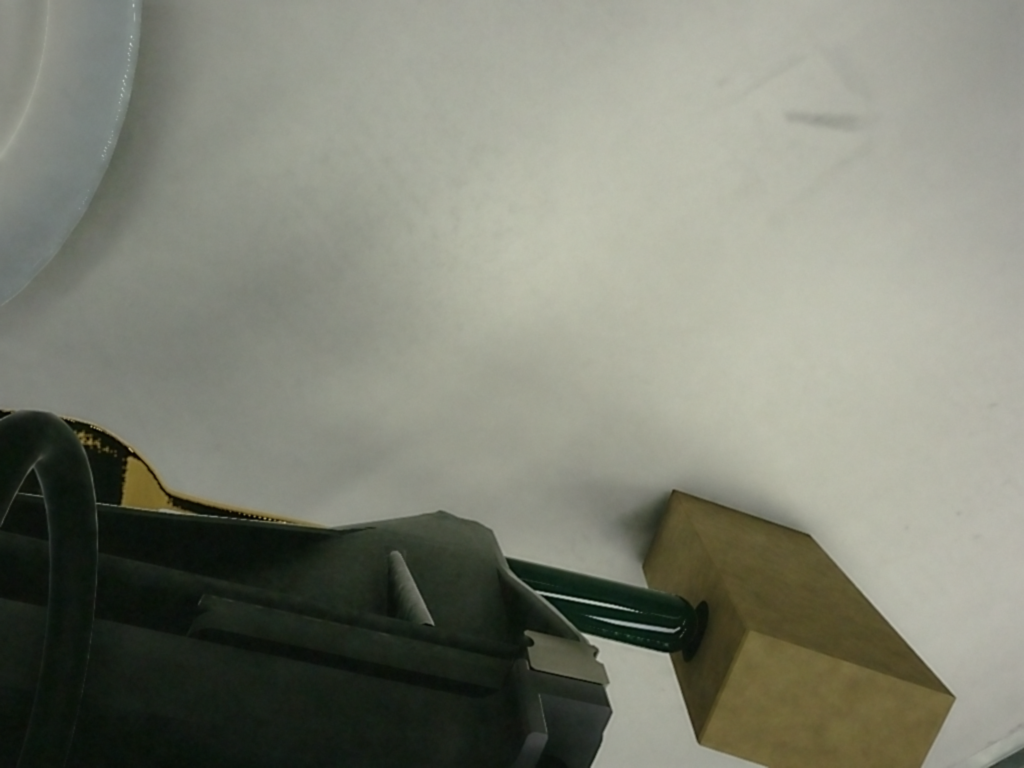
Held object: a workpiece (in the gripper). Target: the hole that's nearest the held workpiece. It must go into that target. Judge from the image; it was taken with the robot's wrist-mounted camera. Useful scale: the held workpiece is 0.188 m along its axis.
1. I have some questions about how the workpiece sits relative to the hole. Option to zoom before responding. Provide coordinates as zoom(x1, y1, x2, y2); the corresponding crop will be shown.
zoom(510, 500, 740, 730)
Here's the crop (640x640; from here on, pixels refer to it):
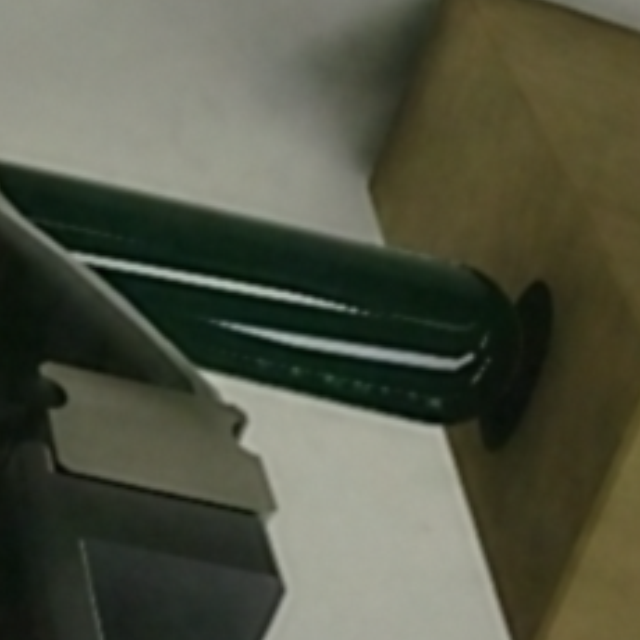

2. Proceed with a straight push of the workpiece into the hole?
No. Tilt the workpiece's rear end 4 degrees toward the top of the picture and 9 degrees away from the viewer, pivoting on its leading end. Then push it straight in.
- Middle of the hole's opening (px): (515,365)
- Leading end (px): (509,360)
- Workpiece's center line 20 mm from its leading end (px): (298,309)
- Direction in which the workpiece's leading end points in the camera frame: [0.94, 0.28, 0.20]
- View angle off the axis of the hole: 70 degrees

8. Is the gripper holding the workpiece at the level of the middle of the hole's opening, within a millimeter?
Yes
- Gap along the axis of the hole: 0.6 mm
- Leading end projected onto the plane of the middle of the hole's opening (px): (515,362)
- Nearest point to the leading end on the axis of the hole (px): (508,363)
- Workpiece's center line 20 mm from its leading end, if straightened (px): (292,289)
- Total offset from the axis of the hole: 0.2 mm
